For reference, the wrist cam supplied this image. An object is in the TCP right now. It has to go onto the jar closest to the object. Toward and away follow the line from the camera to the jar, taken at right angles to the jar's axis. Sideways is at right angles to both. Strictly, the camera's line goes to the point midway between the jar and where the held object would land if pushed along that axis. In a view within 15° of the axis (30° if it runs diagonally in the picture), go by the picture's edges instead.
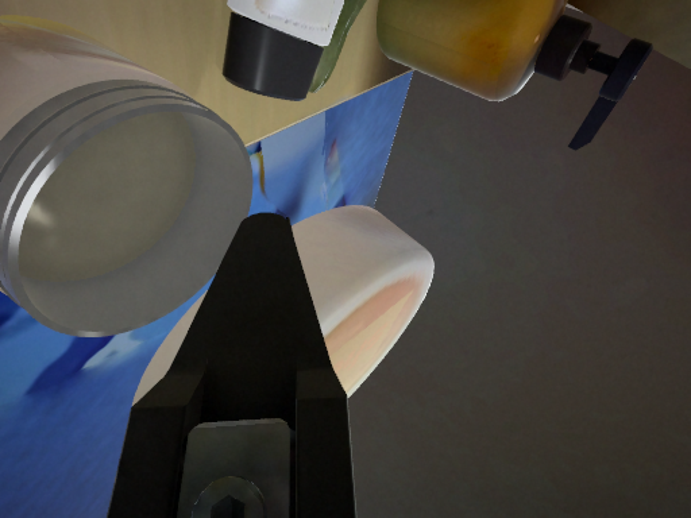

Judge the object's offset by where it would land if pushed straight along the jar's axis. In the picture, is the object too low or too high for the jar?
It's too low in the picture.

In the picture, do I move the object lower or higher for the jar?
Move it higher in the picture.

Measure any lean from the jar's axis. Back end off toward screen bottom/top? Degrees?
Toward screen bottom, 8°

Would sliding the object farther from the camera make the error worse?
Yes

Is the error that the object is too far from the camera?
Yes

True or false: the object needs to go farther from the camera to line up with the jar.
False
